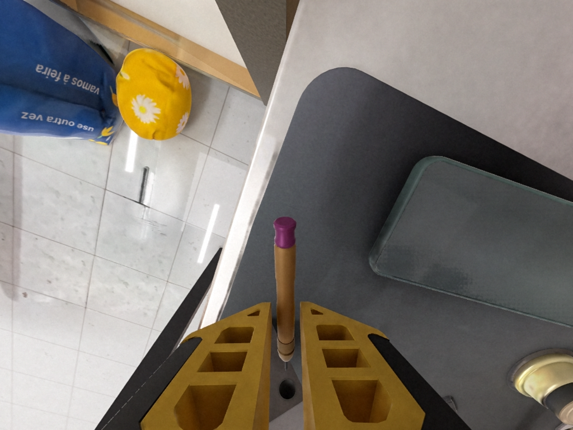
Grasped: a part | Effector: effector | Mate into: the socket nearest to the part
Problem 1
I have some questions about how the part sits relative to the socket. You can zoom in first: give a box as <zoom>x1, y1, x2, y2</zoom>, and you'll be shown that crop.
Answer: <zoom>240, 330, 340, 430</zoom>
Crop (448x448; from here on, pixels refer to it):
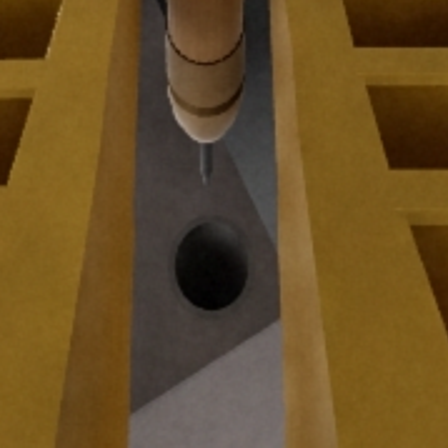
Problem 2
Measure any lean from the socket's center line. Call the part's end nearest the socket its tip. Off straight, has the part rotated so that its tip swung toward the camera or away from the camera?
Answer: Away from the camera
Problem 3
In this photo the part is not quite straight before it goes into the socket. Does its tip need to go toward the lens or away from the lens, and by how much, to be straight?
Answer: Toward the lens, 8°
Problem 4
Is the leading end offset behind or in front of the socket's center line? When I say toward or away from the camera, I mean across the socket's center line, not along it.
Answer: Behind
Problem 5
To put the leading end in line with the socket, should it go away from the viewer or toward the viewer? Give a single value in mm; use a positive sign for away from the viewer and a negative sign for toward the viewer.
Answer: -0.6
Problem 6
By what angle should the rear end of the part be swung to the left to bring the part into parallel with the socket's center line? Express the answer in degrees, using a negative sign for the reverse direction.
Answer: 0
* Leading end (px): [206, 183]
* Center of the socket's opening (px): [211, 264]
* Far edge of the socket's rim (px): [211, 222]
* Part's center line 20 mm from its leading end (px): [206, 92]
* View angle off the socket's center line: 29°
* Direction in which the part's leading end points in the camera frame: [0.00, 0.90, 0.45]
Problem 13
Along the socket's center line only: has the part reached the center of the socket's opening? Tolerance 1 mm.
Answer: No
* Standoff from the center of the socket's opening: 14.6 mm
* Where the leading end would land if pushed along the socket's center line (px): [208, 259]
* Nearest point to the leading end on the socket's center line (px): [210, 188]
